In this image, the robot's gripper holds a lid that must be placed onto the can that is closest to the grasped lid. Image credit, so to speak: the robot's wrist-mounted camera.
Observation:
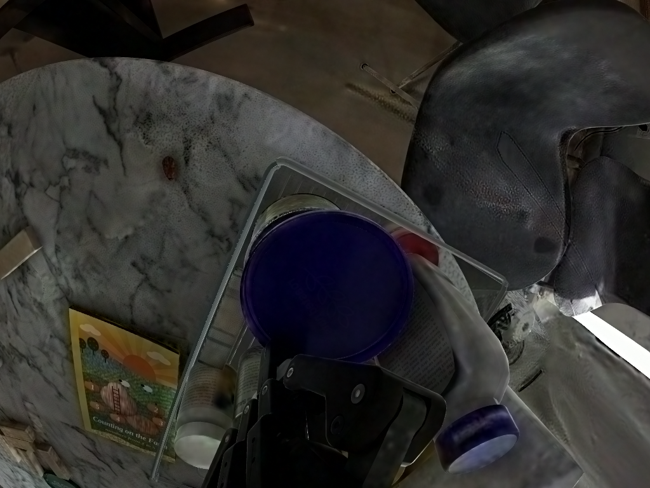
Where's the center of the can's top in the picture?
[309, 272]

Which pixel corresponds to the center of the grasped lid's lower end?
[327, 293]

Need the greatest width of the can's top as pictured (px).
131 px

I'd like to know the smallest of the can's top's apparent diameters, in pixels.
121 px

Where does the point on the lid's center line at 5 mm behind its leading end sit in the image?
[327, 297]

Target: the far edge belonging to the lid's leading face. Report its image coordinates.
[345, 359]

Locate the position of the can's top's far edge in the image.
[325, 327]

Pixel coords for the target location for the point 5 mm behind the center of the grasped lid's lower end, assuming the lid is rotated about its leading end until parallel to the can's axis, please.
[328, 297]

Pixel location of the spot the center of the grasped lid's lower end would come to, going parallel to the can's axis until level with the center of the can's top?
[316, 261]

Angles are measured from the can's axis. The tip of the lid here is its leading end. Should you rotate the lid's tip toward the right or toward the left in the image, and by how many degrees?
Toward the left, 3°

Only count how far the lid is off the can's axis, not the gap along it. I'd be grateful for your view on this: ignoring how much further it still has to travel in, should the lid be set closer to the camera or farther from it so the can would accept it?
farther

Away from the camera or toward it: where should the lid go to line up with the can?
Away from it

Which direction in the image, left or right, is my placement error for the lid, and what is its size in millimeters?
Right, 6 mm

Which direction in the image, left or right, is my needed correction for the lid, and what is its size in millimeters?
Left, 6 mm
